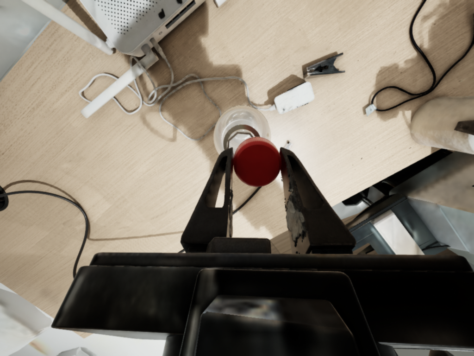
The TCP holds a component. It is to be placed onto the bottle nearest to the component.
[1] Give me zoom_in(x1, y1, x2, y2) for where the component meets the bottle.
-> zoom_in(200, 80, 310, 190)
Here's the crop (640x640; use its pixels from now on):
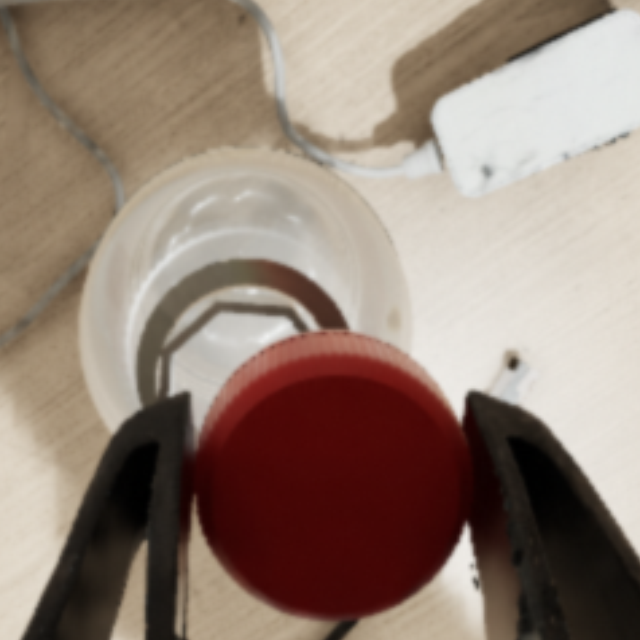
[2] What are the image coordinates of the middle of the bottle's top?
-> [246, 393]
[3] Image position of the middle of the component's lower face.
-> [326, 459]
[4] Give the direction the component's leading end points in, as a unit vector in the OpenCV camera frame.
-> [0.05, -0.35, 0.94]
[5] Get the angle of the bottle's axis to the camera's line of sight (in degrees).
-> 11°
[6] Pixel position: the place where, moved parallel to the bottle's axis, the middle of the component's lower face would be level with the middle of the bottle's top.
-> [316, 425]
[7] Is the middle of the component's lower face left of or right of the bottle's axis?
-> right
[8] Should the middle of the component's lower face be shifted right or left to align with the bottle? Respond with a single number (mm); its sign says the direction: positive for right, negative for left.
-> -9.6
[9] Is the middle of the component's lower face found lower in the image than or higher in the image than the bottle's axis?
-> lower
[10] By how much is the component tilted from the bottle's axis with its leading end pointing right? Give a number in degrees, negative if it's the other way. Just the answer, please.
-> 2
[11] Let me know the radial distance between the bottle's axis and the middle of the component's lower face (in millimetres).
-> 10.6 mm
